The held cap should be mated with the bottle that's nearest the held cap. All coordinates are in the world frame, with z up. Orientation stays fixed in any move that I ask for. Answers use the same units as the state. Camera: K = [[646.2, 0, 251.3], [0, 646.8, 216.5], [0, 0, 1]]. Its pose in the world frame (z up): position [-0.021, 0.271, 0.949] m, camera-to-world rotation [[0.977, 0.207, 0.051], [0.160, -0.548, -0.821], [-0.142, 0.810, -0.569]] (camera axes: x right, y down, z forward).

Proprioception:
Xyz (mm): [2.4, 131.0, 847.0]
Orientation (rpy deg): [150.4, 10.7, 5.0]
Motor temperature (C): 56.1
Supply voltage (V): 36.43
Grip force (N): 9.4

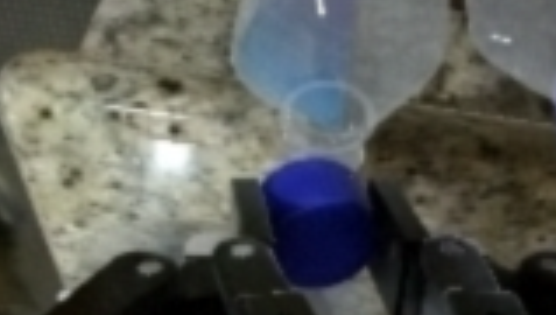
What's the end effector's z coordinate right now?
847.0
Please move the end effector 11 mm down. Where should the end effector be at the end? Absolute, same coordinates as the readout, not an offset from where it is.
[2.4, 131.0, 836.0]
